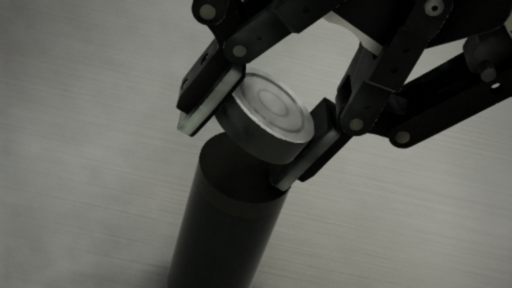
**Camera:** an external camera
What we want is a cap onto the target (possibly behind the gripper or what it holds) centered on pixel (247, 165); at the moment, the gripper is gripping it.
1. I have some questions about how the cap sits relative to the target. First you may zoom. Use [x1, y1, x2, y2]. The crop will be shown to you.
[160, 30, 390, 260]
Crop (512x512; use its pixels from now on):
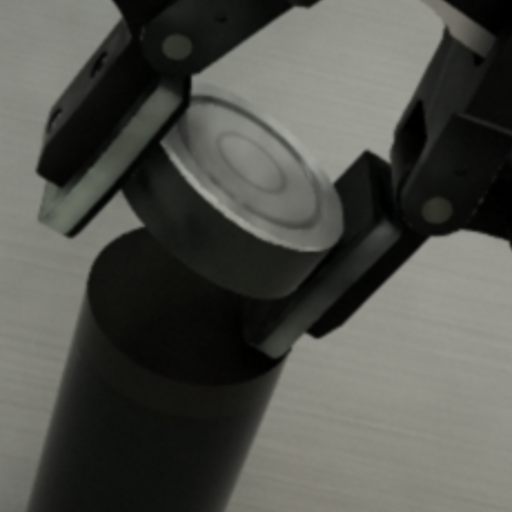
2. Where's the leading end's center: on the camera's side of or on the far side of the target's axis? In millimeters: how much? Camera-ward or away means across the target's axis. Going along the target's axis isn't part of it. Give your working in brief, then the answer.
Leading end at (209, 212), target at (193, 301)
Gap along the axis ≈ 24.1 mm
Pushed straight on, it lands at (180, 302)
Its miss has a component of 5.2 px towards the camera
Scale that way ≈ 3.86 px/mm
Offset = 5.2 / 3.86 = 1.3 mm
=> 1.3 mm to the camera's side
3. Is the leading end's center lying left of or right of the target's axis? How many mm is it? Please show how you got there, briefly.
Leading end at (209, 212), target at (193, 301)
Gap along the axis ≈ 24.1 mm
Pushed straight on, it lands at (180, 302)
Its miss has a component of 12.6 px left
Scale that way ≈ 5.37 px/mm
Offset = 12.6 / 5.37 = 2.3 mm
=> 2.3 mm left
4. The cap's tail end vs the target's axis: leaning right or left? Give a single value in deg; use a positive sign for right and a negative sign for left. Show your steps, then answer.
Leading end at (209, 212)
10 mm back along its center line: (242, 173)
If it were straight, that would be at (223, 172)
The difference has a component of 19.1 px right
At about 5.77 px/mm, that's 19.1 / 5.77 = 3.3 mm
Its tail end leans asin(3.3 / 10) = 19° that way, so its leading end points left
=> 19
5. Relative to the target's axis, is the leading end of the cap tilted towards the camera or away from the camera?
towards
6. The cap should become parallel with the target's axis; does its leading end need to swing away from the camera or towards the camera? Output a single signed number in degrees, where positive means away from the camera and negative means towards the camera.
14
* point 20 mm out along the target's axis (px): (218, 227)
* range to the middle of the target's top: 33.3 cm
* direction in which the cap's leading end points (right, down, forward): [-0.57, 0.67, 0.47]
